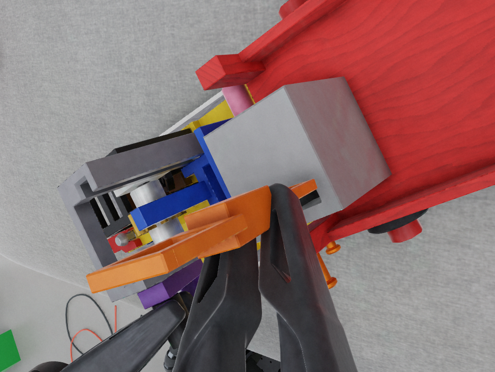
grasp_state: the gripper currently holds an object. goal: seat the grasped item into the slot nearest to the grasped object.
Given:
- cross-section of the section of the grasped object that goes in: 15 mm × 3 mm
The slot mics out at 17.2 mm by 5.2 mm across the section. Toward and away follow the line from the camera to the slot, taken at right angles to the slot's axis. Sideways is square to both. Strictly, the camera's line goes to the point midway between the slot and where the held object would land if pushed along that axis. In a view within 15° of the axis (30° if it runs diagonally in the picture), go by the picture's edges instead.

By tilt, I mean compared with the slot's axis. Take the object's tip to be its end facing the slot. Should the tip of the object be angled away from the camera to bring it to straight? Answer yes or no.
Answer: no
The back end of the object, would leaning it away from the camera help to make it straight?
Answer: Yes
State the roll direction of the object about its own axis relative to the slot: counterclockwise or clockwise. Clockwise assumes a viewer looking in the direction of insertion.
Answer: clockwise
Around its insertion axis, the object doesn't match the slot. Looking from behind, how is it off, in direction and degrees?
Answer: Clockwise by 6°
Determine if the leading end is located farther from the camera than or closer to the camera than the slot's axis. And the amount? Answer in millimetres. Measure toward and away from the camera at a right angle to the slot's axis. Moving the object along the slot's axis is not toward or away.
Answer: closer, 7 mm
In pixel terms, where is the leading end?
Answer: (292, 191)
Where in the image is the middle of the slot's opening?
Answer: (296, 204)
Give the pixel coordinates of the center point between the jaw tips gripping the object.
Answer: (252, 196)
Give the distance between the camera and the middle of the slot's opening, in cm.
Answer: 14.4 cm
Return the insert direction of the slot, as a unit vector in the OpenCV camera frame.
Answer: [0.56, -0.24, 0.79]
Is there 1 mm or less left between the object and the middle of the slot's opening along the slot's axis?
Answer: no
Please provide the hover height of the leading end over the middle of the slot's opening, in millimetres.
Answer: 9 mm
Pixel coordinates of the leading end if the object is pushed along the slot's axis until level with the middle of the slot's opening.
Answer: (306, 183)
